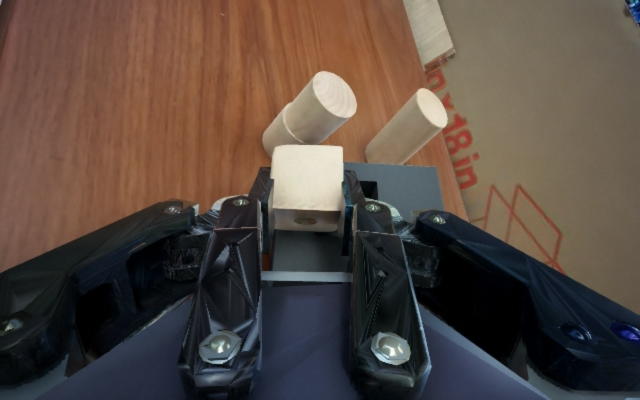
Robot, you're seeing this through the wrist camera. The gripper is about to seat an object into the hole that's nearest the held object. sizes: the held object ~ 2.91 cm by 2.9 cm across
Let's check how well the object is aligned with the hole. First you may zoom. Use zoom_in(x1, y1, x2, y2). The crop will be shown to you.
zoom_in(160, 20, 450, 310)
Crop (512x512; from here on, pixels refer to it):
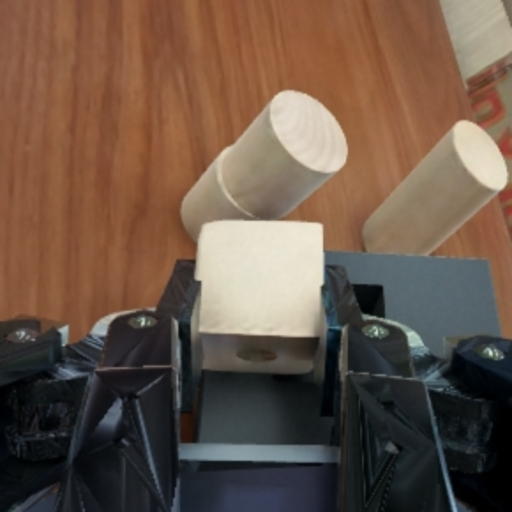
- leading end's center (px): (257, 321)
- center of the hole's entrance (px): (330, 330)
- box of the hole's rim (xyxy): [272, 279, 390, 386]
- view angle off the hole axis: 28 deg
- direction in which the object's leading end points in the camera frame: [-0.06, 0.36, 0.93]
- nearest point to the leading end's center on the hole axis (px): (332, 325)
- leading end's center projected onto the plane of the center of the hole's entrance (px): (257, 326)
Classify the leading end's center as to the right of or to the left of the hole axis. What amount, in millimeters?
20.2 mm left
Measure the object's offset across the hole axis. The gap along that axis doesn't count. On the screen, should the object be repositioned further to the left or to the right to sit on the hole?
It should be repositioned further to the right.
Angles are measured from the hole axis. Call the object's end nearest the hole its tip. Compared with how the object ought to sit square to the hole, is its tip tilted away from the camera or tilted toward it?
Away from the camera
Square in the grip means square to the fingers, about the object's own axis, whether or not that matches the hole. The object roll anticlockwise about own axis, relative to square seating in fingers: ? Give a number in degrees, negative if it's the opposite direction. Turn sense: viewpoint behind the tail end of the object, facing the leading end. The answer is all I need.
-1
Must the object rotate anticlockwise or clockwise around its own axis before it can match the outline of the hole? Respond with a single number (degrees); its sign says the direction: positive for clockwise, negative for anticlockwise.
0
